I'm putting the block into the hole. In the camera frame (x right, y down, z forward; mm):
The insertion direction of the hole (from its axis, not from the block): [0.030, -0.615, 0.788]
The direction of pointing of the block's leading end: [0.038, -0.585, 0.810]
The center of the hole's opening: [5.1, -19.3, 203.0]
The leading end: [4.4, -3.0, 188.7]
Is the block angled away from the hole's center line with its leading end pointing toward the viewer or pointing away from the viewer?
away
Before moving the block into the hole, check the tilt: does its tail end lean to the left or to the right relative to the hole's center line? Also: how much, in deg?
0 degrees
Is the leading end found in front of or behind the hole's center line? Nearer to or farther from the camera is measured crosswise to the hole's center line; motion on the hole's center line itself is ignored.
behind
